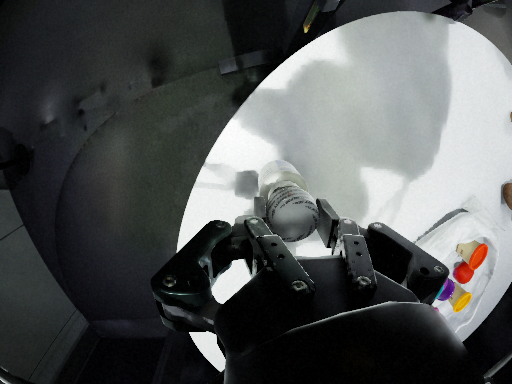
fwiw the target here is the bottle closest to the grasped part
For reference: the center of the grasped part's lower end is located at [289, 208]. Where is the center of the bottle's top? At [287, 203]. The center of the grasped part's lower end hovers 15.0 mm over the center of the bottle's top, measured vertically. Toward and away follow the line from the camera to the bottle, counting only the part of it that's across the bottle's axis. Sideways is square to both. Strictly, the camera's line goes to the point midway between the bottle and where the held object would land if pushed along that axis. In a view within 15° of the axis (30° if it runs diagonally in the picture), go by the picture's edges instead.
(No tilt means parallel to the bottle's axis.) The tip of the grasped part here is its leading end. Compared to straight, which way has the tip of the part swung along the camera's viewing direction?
Toward the camera
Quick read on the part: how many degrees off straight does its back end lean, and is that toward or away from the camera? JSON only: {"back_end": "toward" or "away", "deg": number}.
{"back_end": "away", "deg": 11}
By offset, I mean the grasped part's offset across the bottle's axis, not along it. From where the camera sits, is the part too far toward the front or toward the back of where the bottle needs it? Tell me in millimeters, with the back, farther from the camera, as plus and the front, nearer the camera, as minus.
-2 mm
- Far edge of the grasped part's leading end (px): [296, 225]
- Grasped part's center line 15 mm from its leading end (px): [292, 219]
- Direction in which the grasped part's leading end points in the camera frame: [-0.01, -0.49, 0.87]
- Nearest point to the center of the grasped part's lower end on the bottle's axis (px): [290, 210]
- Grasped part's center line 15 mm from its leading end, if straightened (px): [292, 216]
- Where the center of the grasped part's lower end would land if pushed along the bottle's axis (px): [286, 201]
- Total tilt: 11°
